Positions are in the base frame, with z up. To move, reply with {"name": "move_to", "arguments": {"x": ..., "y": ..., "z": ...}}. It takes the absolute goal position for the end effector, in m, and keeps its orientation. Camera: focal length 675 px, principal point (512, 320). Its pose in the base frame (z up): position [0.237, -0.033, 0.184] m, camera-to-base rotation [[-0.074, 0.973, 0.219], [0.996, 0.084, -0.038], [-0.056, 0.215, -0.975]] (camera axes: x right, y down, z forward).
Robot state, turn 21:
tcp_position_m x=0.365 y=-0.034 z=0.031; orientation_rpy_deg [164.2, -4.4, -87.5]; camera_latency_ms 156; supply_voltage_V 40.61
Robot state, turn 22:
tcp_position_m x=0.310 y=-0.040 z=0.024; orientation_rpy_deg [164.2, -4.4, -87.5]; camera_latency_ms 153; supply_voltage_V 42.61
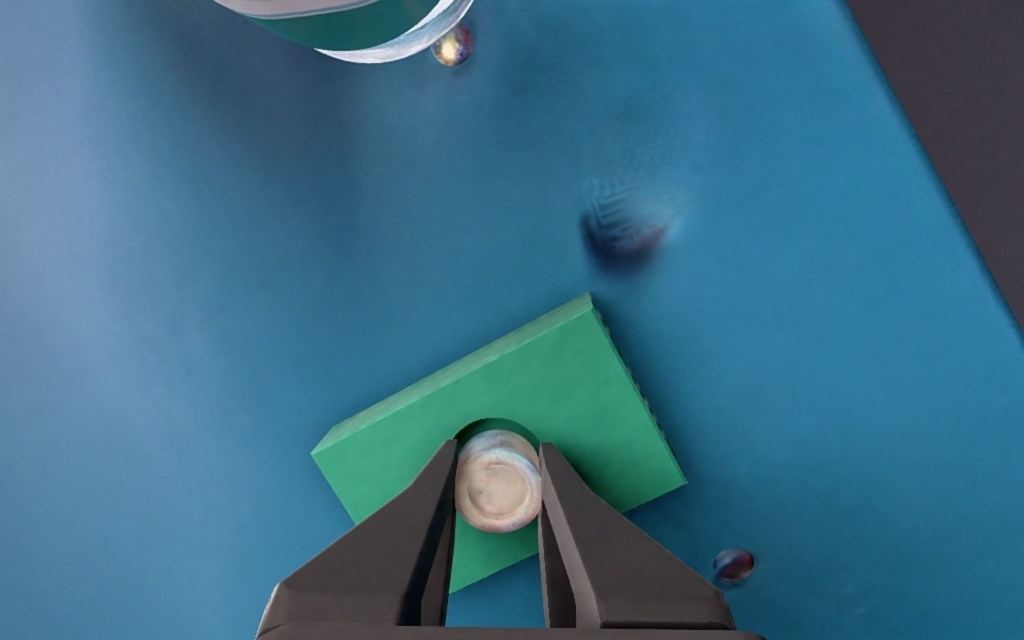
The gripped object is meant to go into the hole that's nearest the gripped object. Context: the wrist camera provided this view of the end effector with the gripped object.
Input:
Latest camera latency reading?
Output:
153 ms
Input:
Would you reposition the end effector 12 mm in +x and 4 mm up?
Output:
{"name": "move_to", "arguments": {"x": 0.322, "y": -0.040, "z": 0.028}}
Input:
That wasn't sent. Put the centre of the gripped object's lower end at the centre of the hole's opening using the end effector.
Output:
{"name": "move_to", "arguments": {"x": 0.311, "y": -0.041, "z": 0.021}}
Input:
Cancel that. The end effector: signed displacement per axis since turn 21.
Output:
x=-0.055 y=-0.006 z=-0.007
